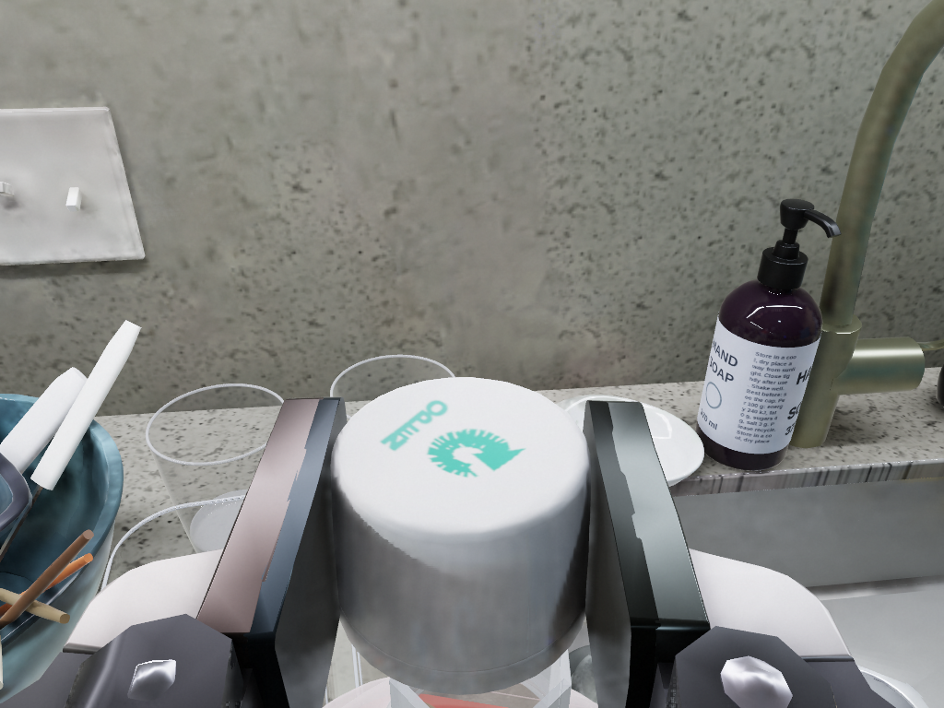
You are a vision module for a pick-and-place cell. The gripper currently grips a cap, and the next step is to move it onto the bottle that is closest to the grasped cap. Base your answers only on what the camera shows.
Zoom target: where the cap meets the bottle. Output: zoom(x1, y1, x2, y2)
zoom(260, 288, 680, 708)
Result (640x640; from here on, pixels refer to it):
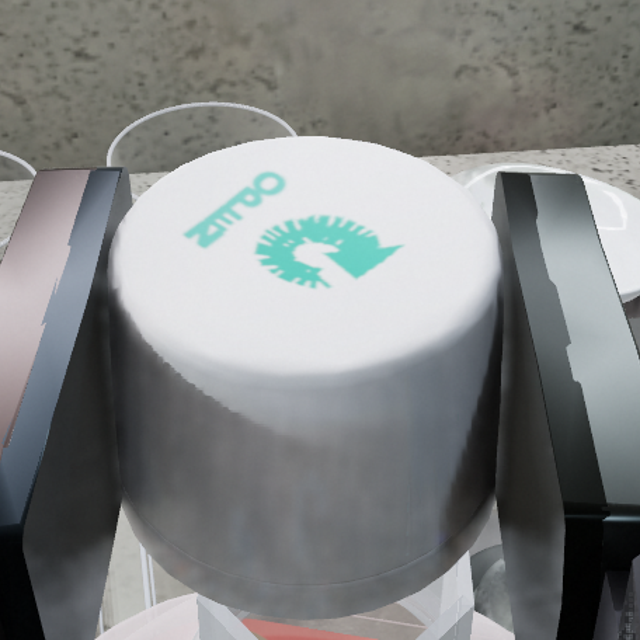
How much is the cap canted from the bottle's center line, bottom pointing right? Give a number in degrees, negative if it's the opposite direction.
1
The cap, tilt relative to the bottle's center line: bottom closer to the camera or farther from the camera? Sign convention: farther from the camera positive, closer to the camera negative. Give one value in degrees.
0
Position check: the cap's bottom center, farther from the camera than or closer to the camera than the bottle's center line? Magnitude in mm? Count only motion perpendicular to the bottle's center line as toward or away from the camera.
Closer, 2 mm
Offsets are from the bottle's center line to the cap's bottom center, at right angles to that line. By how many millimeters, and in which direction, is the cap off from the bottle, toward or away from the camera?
2 mm toward the camera
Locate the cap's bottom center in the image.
(308, 451)
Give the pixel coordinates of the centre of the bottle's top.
(336, 552)
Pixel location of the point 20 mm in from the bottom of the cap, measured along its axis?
(305, 269)
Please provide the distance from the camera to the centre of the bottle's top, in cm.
11.7 cm
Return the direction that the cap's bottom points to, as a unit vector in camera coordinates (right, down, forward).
[0.00, 0.86, 0.52]
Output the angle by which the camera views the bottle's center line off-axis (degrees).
37°
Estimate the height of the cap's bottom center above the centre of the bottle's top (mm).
16 mm
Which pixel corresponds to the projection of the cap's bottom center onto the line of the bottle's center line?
(339, 432)
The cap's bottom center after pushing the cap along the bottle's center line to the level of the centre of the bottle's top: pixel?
(308, 571)
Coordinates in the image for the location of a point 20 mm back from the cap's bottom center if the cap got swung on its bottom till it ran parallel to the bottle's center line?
(309, 270)
